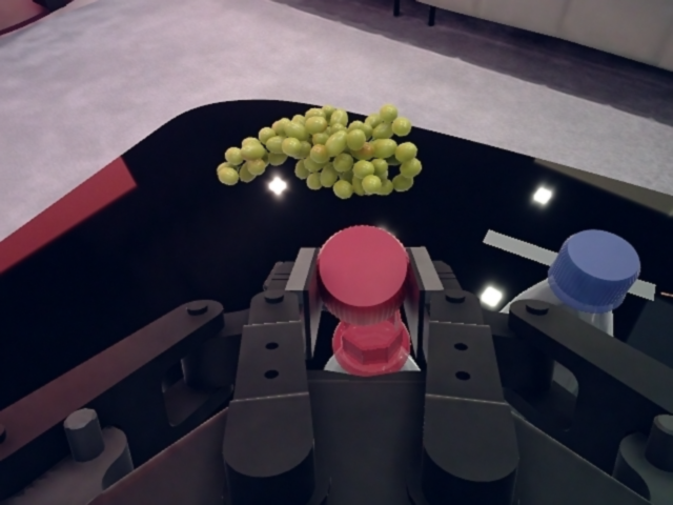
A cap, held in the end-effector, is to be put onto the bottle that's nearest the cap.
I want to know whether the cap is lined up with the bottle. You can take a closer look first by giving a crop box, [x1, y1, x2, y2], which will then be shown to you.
[250, 210, 430, 390]
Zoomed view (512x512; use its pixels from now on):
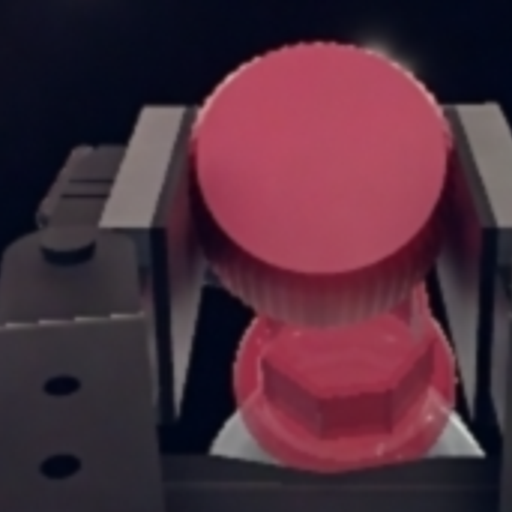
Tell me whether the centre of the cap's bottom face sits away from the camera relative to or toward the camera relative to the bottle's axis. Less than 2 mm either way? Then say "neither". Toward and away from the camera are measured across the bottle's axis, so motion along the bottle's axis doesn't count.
neither
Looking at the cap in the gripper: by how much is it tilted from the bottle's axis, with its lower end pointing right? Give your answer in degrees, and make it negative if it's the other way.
-0.9
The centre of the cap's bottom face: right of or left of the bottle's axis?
left
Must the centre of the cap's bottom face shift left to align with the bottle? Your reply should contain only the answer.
no
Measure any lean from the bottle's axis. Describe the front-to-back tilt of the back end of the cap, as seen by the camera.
Leaning toward the camera
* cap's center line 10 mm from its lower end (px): [320, 174]
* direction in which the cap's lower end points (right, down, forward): [0.05, 0.41, 0.91]
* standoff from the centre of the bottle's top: 24.8 mm
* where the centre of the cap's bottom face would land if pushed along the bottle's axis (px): [324, 312]
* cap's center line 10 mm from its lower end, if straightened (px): [318, 153]
